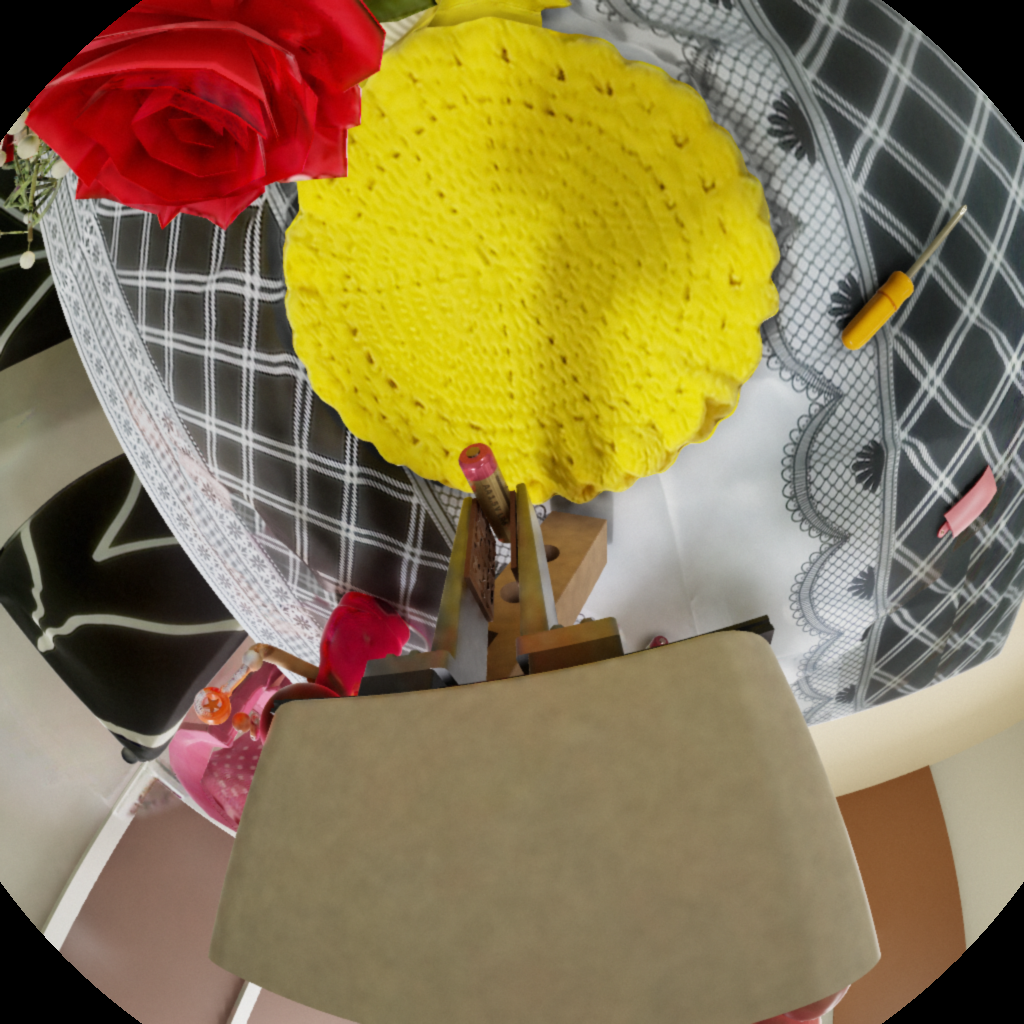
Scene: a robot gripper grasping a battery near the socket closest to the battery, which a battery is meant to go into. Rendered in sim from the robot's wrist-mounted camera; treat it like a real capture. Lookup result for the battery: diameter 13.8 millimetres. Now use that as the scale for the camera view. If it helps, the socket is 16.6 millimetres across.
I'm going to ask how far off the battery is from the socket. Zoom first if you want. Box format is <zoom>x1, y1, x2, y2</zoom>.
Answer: <zoom>380, 410, 660, 690</zoom>
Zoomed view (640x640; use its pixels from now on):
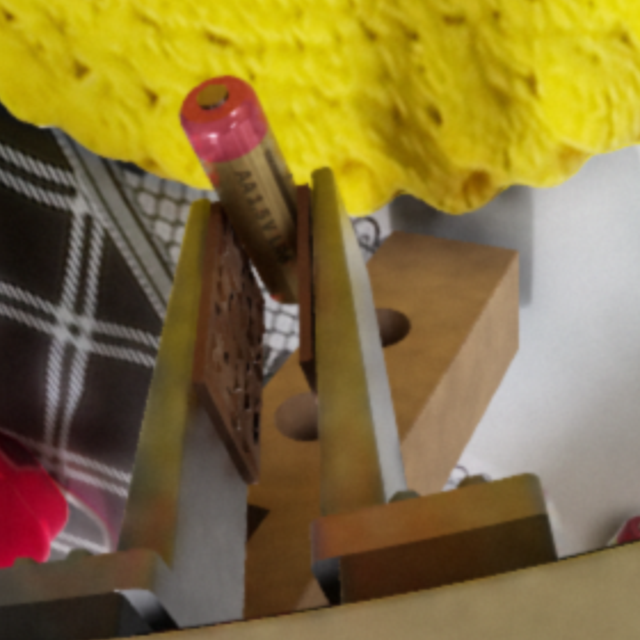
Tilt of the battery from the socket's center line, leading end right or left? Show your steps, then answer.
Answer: Leading end at (299, 279)
50 mm back along its center line: (211, 94)
If it were straight, that would be at (265, 41)
The difference has a component of 59.1 px left
At about 5.89 px/mm, that's 59.1 / 5.89 = 10.0 mm
Its rear end leans asin(10.0 / 50) = 12° that way, so its leading end points right
So: Right
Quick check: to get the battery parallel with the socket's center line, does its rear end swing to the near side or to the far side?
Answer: Far side
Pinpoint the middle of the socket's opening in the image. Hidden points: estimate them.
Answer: (311, 415)
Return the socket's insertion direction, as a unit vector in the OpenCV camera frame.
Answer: [0.12, 0.86, 0.50]
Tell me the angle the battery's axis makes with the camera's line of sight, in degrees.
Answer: 42
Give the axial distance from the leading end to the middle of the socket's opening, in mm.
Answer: 35.6
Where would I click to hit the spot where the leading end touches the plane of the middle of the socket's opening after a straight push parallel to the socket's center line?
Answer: (319, 414)
